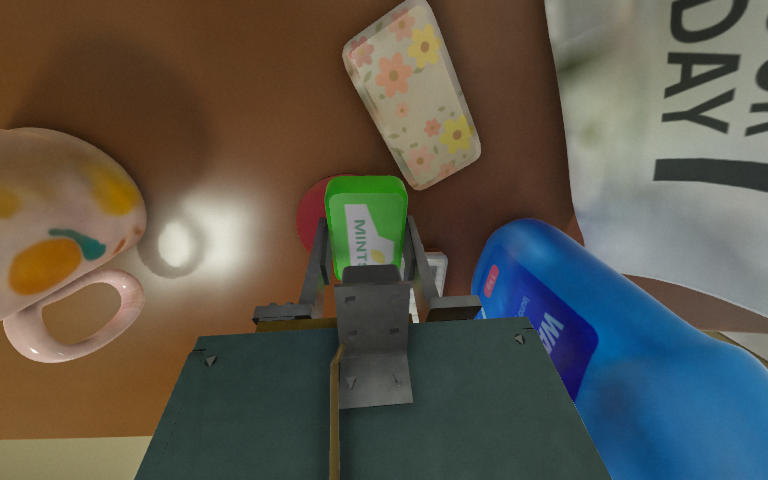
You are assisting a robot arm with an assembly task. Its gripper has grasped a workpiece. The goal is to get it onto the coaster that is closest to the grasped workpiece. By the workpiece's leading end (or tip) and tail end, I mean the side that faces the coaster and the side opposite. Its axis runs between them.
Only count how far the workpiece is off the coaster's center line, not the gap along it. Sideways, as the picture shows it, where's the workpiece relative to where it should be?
Too far right
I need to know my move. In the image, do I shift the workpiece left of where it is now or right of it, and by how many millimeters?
Left of it, 13.8 mm
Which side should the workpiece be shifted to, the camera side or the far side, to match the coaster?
The far side, 12.3 mm.
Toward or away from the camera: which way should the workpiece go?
Away from the camera
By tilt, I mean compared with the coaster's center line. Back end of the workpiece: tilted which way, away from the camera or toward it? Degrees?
Away from the camera, 13°
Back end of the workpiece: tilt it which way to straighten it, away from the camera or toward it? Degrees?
Toward the camera, 13°
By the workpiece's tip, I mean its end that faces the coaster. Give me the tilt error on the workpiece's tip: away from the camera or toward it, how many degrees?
Toward the camera, 13°
